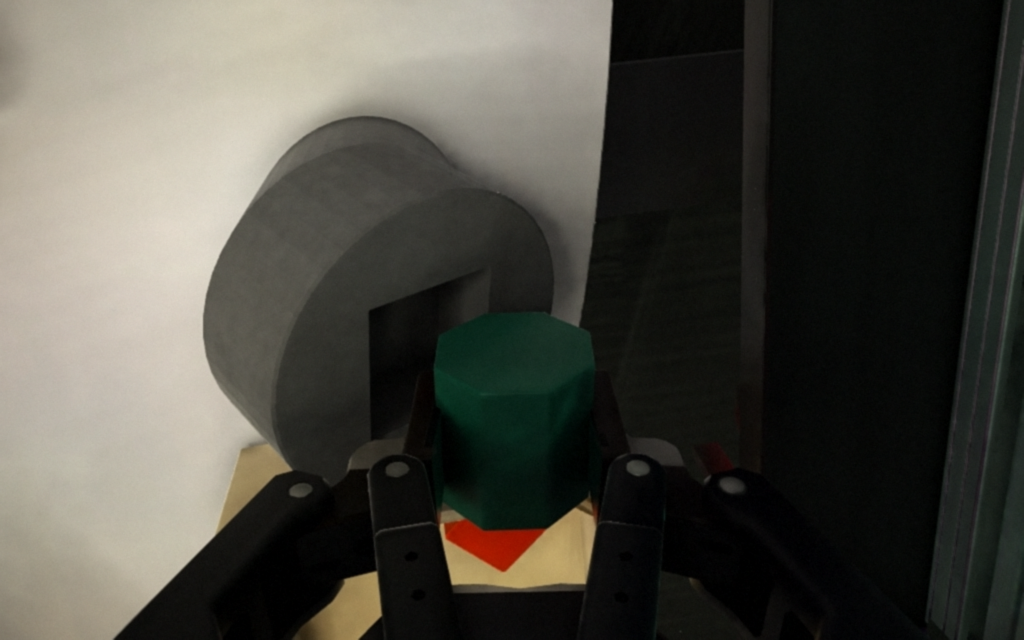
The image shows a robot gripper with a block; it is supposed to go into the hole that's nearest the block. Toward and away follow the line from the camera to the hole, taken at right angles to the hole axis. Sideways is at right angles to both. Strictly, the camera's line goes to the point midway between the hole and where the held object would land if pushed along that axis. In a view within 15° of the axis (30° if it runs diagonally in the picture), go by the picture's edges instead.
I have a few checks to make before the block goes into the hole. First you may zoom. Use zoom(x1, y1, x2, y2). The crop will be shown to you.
zoom(330, 170, 680, 520)
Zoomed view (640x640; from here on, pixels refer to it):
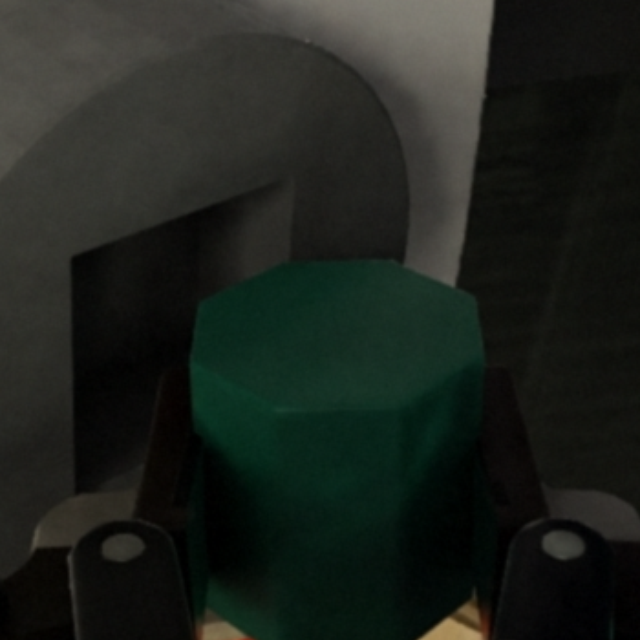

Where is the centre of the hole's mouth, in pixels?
(185,335)

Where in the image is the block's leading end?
(245,401)

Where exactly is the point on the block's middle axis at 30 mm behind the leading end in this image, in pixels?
(399,488)

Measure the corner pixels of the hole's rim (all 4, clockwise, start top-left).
(68,254), (295,174), (280,400), (75,496)

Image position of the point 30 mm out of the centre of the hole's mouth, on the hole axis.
(319,438)

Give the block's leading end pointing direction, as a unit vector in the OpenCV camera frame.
[-0.71, -0.32, 0.62]

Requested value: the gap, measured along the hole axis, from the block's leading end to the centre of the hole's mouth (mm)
13.3 mm

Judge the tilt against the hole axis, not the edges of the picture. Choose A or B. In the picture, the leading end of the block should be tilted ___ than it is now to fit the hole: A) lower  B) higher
B

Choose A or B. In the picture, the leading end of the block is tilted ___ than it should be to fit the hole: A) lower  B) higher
A

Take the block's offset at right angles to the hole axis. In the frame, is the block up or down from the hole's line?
It's down from the line in the frame.

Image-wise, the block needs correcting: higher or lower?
Higher

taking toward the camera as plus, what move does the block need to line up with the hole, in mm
+3.9 mm

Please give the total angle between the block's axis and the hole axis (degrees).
7.2°
